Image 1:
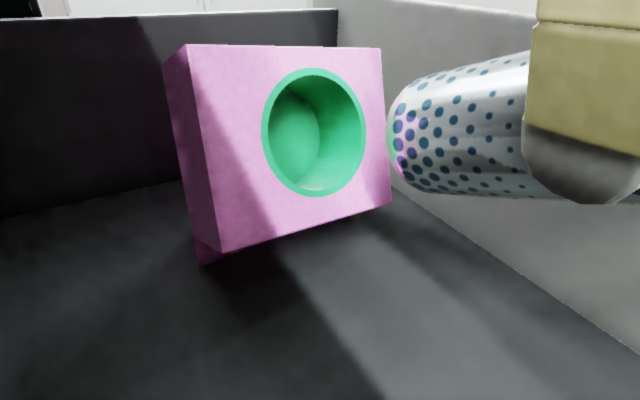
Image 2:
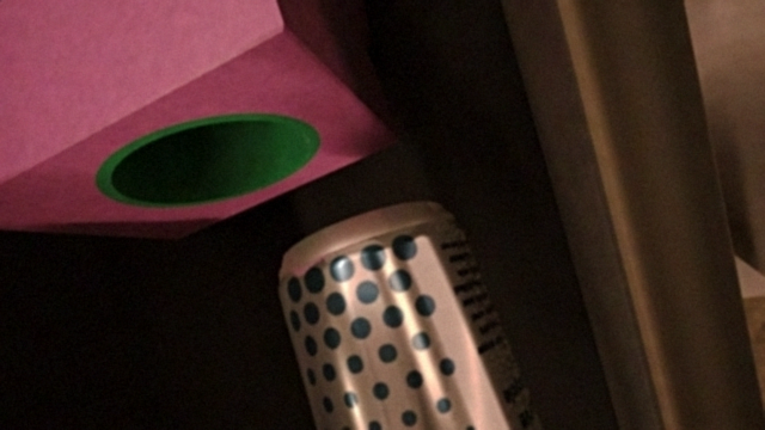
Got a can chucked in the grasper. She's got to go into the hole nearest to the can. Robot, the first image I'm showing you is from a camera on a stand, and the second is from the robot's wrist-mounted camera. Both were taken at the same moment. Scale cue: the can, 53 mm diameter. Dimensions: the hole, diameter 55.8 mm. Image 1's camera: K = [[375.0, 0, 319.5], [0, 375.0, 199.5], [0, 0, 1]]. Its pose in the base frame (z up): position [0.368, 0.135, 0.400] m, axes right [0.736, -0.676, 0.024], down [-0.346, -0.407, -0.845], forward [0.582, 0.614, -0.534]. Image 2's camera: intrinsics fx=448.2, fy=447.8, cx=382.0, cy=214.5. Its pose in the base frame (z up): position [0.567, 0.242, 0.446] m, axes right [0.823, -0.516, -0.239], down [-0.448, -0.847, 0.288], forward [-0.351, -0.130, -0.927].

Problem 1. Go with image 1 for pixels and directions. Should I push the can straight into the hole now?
No. Move the can 4.2 mm toward the top of the picture and 34.4 mm to the near side. Then push it straight in.
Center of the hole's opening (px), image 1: (318, 133)
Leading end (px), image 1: (418, 136)
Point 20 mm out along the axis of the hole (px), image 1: (344, 131)
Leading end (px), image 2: (362, 232)
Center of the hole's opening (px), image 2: (218, 167)
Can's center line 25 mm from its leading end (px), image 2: (392, 319)
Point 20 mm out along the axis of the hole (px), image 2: (236, 230)
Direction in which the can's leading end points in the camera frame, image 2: [-0.32, -0.92, 0.21]
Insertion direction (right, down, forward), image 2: [-0.32, -0.93, 0.19]
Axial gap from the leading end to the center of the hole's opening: 33.1 mm
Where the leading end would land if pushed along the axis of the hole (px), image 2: (327, 126)
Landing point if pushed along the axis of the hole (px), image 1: (370, 138)
